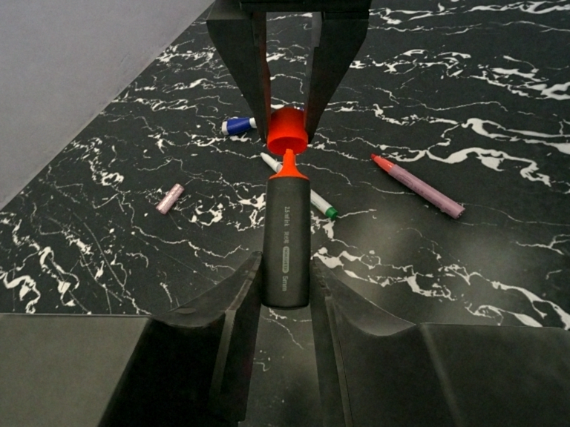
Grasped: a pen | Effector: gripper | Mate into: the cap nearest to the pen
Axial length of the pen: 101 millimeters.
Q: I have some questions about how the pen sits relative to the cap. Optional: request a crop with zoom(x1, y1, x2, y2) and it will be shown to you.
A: zoom(250, 100, 350, 200)
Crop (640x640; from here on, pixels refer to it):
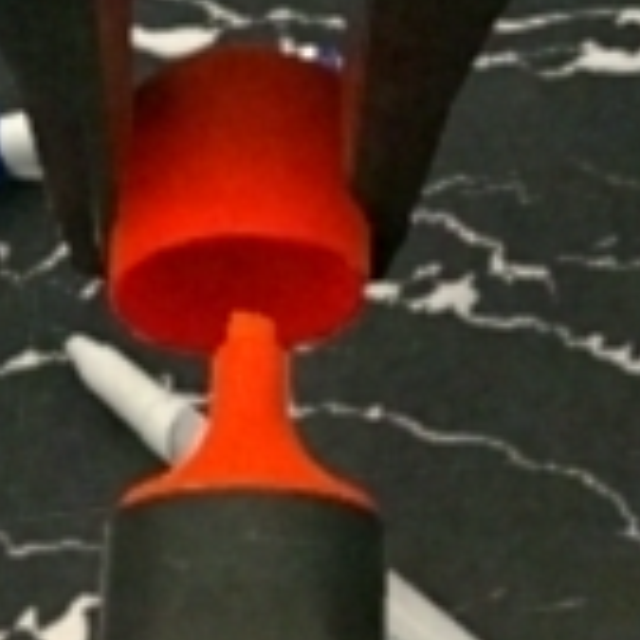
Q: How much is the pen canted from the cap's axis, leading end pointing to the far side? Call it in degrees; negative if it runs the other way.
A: -7
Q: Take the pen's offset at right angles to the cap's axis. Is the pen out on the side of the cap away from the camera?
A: Yes
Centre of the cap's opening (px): (239, 296)
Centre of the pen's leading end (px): (252, 311)
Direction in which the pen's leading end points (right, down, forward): [0.03, -0.90, 0.44]
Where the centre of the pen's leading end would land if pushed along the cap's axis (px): (252, 304)
